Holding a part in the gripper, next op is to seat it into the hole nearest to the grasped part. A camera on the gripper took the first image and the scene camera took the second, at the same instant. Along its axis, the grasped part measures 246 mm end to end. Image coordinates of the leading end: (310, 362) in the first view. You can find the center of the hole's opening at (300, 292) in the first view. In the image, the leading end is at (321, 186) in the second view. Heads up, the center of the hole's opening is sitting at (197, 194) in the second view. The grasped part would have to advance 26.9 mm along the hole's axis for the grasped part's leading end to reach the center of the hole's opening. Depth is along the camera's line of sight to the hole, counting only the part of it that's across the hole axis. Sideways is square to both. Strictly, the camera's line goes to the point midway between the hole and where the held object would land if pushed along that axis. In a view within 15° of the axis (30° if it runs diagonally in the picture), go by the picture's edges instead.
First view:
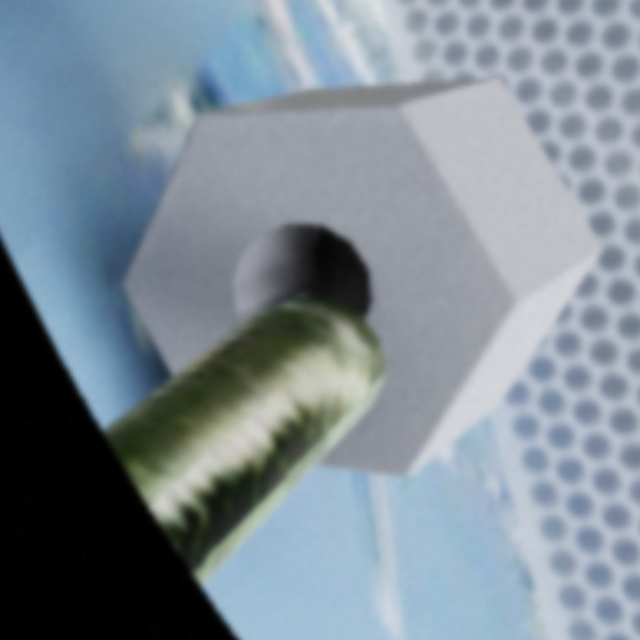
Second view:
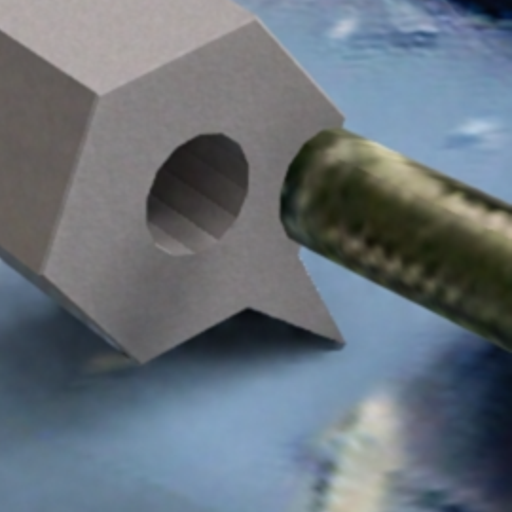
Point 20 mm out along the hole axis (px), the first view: (252, 314)
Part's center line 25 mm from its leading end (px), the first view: (254, 413)
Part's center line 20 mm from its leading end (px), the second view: (393, 221)
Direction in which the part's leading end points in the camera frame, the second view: [-0.60, -0.33, 0.72]
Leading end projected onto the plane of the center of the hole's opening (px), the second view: (239, 135)
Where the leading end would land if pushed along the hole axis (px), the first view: (372, 327)
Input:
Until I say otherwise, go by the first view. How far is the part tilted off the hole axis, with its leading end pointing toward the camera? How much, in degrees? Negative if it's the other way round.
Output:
-1
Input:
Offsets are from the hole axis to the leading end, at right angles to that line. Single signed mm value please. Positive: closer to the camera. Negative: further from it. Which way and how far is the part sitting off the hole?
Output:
9.4
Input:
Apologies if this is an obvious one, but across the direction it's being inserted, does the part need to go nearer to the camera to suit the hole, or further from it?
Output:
further
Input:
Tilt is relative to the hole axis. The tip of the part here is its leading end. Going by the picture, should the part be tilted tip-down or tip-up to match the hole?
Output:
tip-down
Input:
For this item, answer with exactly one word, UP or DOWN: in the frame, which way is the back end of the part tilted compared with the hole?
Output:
DOWN
